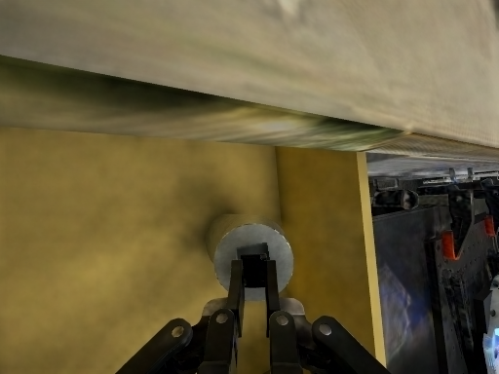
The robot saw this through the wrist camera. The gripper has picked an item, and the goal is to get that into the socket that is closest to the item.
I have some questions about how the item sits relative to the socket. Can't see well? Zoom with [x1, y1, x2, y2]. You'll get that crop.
[210, 210, 310, 310]
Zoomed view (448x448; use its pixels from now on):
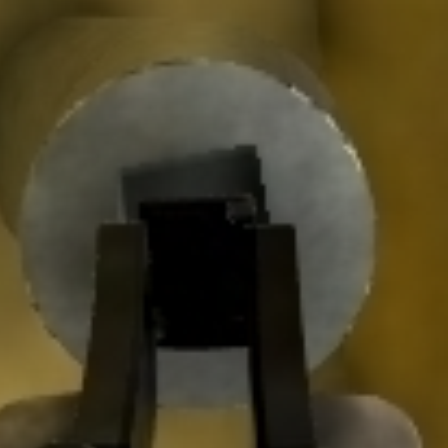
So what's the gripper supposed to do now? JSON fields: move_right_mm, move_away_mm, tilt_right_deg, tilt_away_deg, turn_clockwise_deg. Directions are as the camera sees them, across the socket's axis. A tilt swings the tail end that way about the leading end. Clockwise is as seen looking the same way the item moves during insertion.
{"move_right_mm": 0.0, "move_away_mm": -1.9, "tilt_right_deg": -2, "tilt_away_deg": -4, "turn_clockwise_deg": -9}
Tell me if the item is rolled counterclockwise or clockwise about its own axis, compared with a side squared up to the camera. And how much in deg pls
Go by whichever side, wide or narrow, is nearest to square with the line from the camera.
0°
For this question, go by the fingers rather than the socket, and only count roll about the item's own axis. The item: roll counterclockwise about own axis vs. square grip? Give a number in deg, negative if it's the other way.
-1
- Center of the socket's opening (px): (196, 239)
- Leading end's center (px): (195, 262)
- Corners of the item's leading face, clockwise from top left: (135, 195), (253, 193), (254, 328), (138, 329)
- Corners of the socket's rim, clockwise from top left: (108, 166), (256, 143), (284, 311), (138, 333)
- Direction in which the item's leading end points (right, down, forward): [0.01, -0.14, 0.99]
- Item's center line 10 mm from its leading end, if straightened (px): (193, 291)
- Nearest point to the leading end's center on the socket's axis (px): (195, 249)
